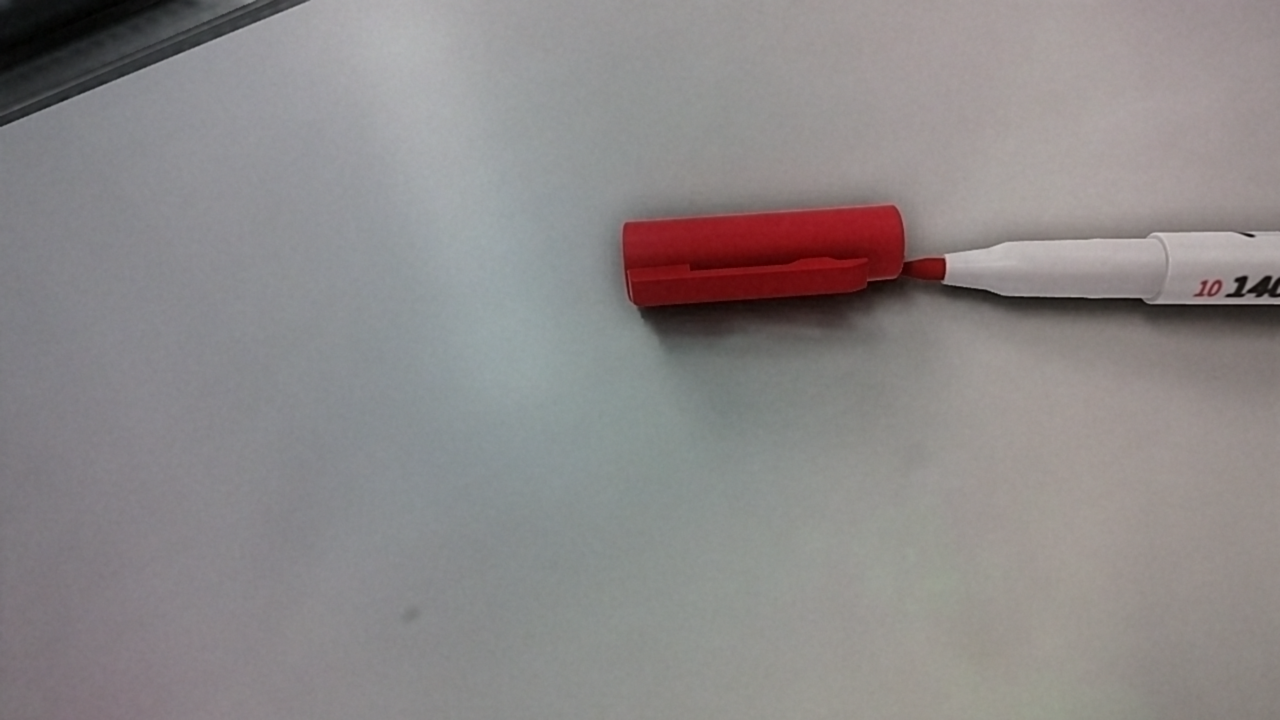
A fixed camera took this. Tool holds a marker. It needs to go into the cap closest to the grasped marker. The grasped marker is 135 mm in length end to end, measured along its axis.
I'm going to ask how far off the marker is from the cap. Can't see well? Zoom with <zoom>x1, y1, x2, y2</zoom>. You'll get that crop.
<zoom>850, 110, 1110, 370</zoom>
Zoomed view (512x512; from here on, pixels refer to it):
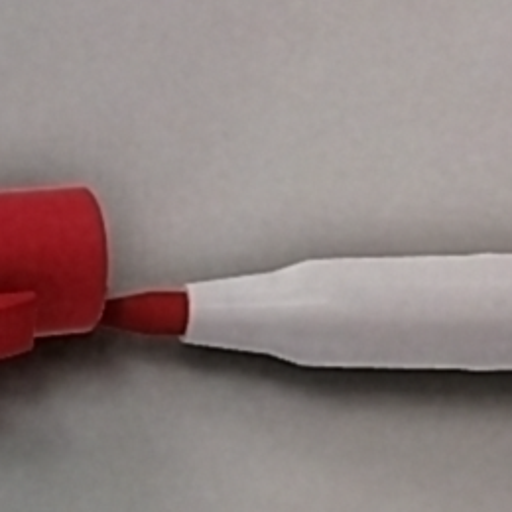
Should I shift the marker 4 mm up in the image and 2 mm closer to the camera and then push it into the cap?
No. Tilt the marker's tail end 4° up in the image and 6° farther from the camera, pivoting on its leading end. Then make that move, and push it straight in.
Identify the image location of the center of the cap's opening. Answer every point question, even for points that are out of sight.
[87, 258]
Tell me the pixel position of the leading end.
[92, 313]
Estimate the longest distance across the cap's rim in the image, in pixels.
126
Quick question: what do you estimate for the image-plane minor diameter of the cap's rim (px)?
36
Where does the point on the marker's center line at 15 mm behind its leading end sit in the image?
[299, 312]
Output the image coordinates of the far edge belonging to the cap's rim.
[69, 261]
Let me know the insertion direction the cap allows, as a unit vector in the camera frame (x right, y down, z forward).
[-1.00, 0.07, 0.05]
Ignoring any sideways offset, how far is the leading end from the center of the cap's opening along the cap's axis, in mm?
1 mm
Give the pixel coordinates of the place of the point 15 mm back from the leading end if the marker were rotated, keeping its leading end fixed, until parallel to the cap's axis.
[292, 297]
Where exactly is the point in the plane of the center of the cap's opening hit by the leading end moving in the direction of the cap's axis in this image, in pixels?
[81, 314]
